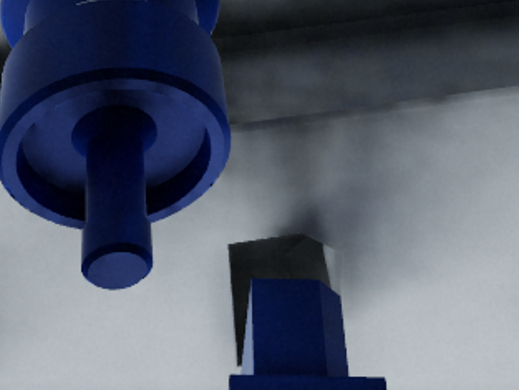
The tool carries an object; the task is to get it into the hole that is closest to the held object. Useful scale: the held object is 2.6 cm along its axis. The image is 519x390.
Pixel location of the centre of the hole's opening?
[283, 300]
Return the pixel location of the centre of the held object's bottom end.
[288, 342]
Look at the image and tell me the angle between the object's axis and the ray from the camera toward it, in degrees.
55°
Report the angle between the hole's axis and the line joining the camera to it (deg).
57°
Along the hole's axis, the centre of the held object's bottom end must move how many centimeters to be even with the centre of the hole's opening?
0.37 cm
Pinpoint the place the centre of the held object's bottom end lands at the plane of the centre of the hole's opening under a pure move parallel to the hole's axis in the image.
[282, 304]
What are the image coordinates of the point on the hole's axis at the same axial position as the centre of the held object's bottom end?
[289, 338]
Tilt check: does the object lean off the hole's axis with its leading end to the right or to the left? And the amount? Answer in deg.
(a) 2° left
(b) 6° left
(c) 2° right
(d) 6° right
d
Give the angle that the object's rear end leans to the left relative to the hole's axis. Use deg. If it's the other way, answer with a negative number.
6
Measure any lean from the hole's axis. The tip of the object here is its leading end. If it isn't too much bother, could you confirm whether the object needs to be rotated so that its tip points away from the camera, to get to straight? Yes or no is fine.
No
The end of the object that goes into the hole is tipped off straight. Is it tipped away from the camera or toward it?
away
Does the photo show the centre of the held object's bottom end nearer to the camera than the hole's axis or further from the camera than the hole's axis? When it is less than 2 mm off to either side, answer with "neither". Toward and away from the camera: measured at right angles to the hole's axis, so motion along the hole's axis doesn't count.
neither
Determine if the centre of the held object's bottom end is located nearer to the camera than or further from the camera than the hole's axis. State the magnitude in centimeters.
Further, 0.06 cm
